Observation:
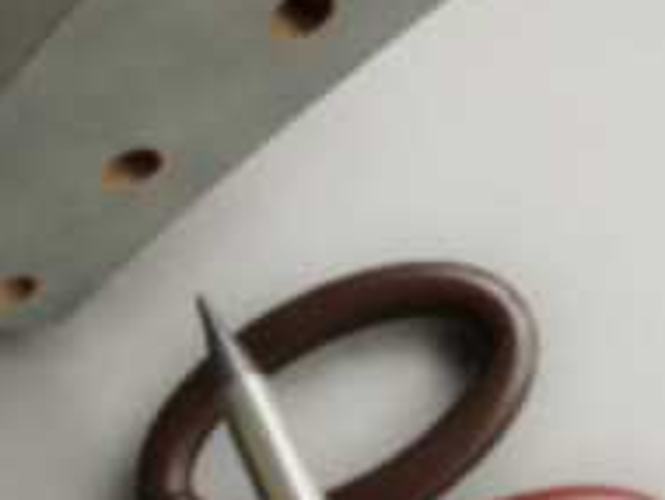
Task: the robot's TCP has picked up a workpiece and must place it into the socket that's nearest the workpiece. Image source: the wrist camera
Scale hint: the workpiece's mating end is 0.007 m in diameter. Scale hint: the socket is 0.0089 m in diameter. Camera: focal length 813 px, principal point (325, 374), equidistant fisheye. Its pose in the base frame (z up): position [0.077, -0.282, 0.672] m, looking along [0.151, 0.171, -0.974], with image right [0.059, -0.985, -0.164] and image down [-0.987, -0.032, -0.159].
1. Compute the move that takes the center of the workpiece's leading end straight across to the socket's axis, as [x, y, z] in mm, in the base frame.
[-0.9, 1.6, 0.4]
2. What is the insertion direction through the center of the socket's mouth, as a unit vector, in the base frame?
[0.88, 0.47, 0.00]
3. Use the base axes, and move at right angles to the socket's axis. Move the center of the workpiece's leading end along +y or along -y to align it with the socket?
+y
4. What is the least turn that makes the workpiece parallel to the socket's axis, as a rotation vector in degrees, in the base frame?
[1, -2, -1]
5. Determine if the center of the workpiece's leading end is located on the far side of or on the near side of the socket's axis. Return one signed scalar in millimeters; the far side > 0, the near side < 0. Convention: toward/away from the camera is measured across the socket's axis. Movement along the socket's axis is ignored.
0
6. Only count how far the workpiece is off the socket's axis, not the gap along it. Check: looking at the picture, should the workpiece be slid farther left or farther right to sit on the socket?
Farther left
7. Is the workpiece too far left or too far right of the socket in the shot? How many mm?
Right, 2 mm
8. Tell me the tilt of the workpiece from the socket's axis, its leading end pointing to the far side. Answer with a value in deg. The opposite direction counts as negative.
3
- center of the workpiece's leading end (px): (199, 293)
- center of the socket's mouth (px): (132, 168)
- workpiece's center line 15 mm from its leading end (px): (243, 394)
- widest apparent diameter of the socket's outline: 64 px
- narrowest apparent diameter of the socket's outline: 32 px
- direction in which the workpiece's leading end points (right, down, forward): [-0.42, -0.87, 0.26]
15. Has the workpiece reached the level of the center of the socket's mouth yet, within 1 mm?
no
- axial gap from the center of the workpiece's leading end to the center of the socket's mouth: 21 mm
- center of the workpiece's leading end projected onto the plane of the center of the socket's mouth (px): (144, 163)
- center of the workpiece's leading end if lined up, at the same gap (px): (185, 299)
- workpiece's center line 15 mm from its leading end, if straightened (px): (243, 396)
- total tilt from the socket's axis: 3°
